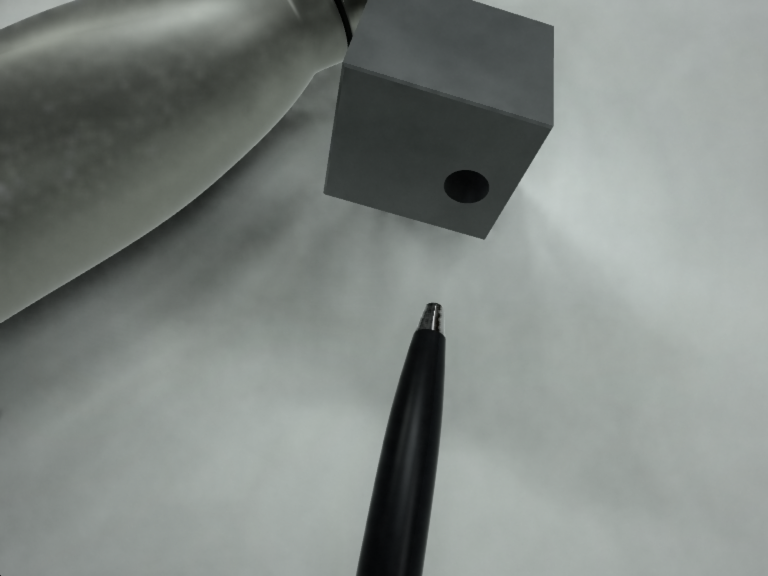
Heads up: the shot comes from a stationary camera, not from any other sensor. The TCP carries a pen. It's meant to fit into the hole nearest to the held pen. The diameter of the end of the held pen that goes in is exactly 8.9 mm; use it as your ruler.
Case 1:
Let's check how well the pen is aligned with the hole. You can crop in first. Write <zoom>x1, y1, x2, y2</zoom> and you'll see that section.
<zoom>290, 70, 730, 510</zoom>
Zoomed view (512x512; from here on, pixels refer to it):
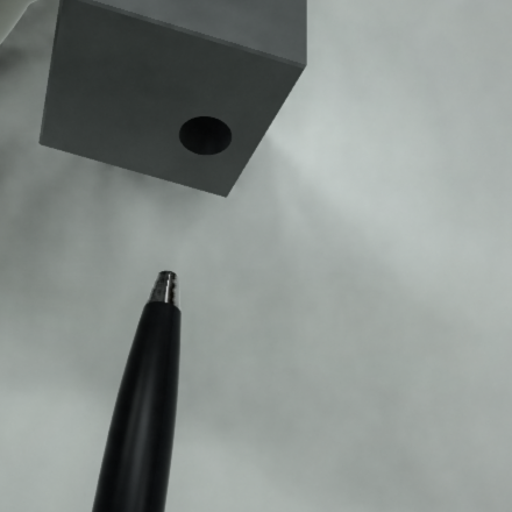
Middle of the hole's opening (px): (205, 136)
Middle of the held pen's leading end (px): (168, 275)
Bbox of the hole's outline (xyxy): [178, 116, 231, 155]
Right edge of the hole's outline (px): (231, 139)
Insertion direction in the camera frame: [0.19, -0.81, 0.55]
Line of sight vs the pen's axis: 56°
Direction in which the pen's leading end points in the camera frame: [0.20, -0.80, 0.57]
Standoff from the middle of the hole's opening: 36 mm
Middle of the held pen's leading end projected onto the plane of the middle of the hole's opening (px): (192, 119)
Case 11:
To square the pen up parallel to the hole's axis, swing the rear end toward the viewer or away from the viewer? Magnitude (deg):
Away, 1°
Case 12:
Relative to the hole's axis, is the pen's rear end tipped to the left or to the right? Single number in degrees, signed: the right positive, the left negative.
-1
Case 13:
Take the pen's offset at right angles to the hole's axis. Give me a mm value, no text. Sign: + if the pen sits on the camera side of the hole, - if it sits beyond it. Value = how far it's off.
4
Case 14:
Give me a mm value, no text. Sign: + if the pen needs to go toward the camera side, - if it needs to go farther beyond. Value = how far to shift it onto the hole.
-4
